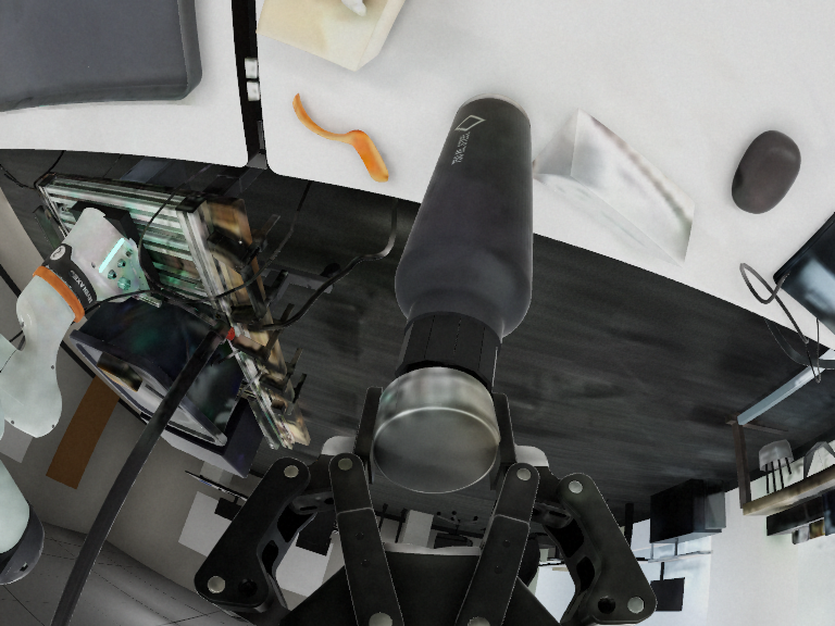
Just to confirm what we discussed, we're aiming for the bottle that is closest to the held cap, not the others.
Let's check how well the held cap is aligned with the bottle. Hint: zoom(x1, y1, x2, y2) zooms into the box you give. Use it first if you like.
zoom(360, 290, 550, 480)
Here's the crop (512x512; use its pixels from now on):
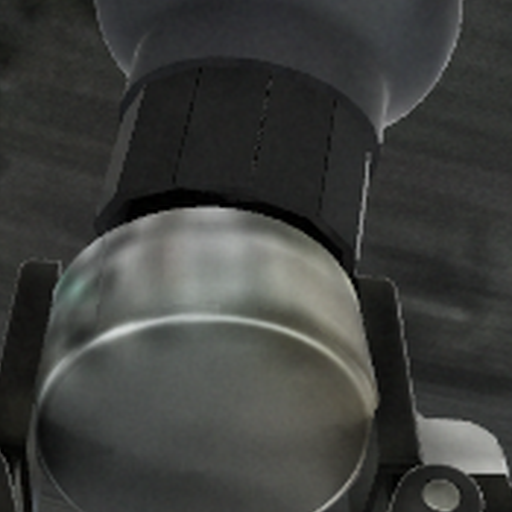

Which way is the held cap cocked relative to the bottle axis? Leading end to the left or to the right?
left

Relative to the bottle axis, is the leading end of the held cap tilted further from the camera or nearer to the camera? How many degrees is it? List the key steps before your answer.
If it were straight, the held cap would be seen about 67° from end-on
It's seen about 39° from end-on
Its rear end leans 67 - 39 = 28° nearer to the camera, so its leading end points further from the camera
Final answer: further, 28°

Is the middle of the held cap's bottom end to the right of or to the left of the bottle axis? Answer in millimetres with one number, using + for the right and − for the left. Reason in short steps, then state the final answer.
Leading end at (203, 338), bottle at (224, 256)
Gap along the axis ≈ 14.0 mm
Pushed straight on, it lands at (220, 261)
Its miss has a component of 2.5 px to the left
Scale that way ≈ 6.11 px/mm
Offset = 2.5 / 6.11 = 0.4 mm
Final answer: -0.4

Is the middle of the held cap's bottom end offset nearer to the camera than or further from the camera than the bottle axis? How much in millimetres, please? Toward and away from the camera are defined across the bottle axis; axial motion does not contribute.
further, 2.2 mm

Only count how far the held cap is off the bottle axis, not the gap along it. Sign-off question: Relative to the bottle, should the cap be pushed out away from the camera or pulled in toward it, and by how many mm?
In toward the camera, 2.2 mm
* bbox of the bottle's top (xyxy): [93, 182, 356, 315]
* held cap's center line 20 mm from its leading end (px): (205, 425)
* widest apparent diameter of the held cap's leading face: 315 px
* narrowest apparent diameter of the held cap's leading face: 241 px
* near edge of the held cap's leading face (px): (217, 205)
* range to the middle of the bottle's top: 17.1 cm
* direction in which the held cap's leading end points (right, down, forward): [0.02, -0.41, 0.91]
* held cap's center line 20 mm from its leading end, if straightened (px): (176, 455)
